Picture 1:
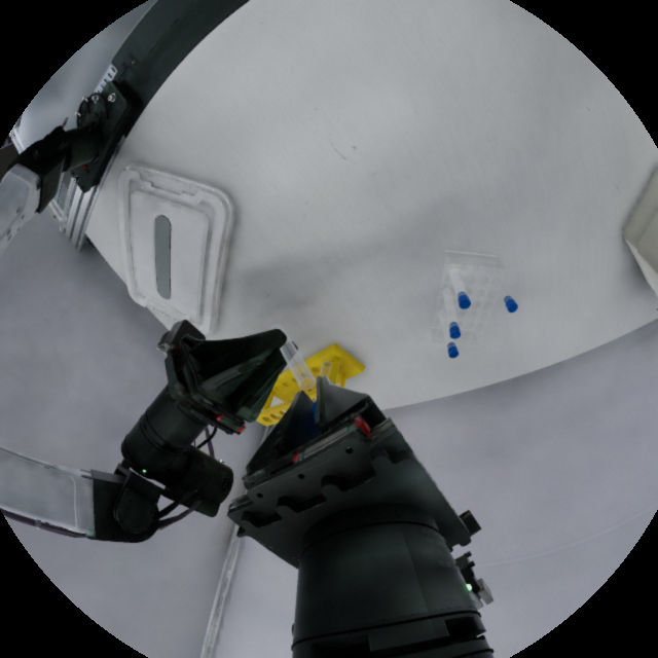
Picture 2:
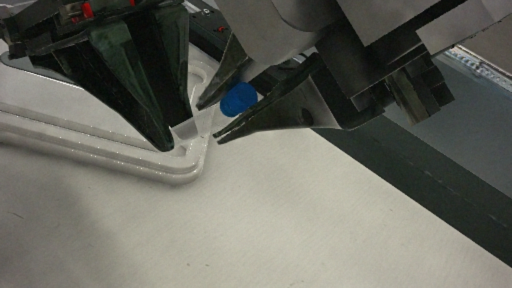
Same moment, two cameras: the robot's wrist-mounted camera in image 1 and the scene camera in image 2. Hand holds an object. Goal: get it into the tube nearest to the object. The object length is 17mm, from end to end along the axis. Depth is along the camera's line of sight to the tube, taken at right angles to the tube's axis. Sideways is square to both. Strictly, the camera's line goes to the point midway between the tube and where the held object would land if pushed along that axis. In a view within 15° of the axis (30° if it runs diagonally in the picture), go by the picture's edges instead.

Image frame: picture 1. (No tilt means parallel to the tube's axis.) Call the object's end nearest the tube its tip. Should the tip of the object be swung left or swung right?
It should be swung left.
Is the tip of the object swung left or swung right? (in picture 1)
It's swung right.
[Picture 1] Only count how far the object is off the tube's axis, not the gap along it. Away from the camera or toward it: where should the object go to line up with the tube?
Toward it
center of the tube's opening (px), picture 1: (307, 383)
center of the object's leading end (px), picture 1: (319, 404)
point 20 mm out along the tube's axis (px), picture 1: (320, 403)
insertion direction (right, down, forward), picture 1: [-0.44, -0.50, 0.75]
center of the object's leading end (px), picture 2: (227, 108)
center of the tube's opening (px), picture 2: (220, 115)
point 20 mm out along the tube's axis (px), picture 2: (242, 104)
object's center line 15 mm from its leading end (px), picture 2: (244, 95)
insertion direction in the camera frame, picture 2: [-0.58, 0.21, 0.79]
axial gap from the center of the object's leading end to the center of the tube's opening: 15.5 mm
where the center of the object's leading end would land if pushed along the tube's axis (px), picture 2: (211, 116)
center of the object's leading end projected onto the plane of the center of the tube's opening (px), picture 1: (310, 388)
